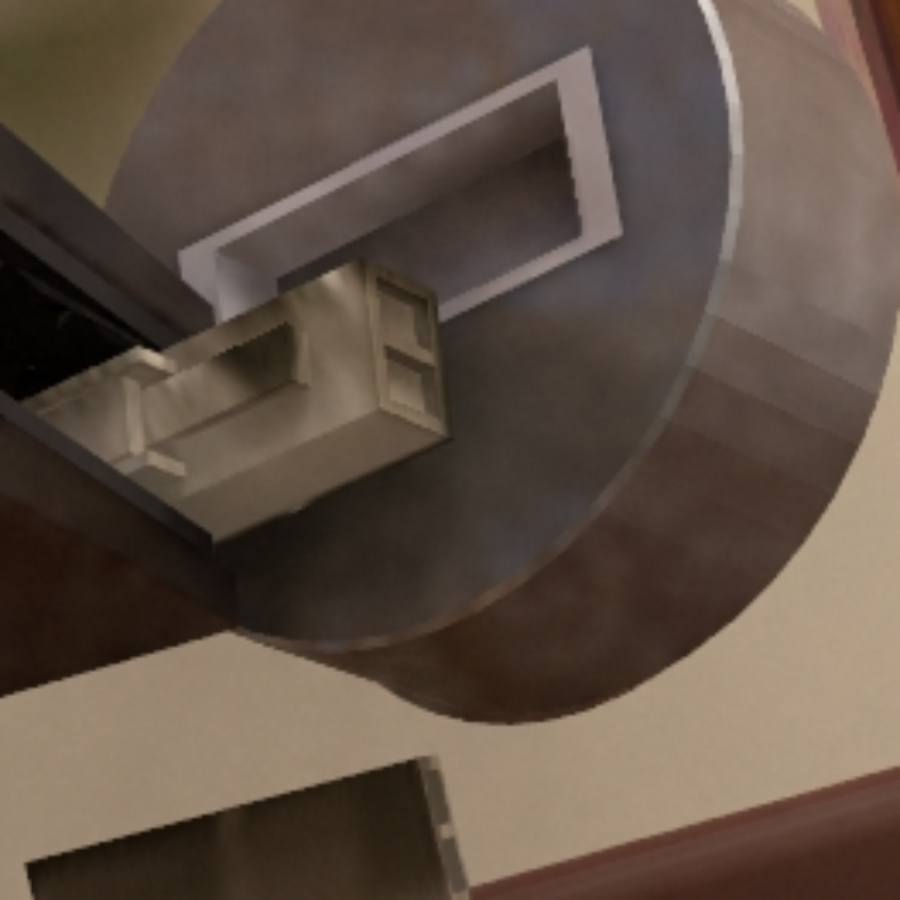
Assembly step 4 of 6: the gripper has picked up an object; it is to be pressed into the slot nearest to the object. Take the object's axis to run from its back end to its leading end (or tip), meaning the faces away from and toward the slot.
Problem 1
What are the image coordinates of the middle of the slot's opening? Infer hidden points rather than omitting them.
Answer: x=393, y=243
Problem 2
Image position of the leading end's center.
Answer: x=275, y=442
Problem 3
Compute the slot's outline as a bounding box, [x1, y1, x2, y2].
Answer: [213, 78, 583, 406]
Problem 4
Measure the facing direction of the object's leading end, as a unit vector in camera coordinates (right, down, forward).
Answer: [0.46, 0.34, 0.82]
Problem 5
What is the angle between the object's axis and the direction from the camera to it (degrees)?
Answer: 44
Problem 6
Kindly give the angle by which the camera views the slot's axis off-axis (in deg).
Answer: 44
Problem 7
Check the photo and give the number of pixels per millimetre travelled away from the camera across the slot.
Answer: 11.0
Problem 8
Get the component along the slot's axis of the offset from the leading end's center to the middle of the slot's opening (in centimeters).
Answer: 0.23
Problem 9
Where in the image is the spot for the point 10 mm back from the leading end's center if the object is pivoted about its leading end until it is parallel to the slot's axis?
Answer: x=172, y=401
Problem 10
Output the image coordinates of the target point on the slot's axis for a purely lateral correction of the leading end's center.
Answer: x=371, y=233
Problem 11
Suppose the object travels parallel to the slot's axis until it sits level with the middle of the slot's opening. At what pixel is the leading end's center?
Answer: x=297, y=451
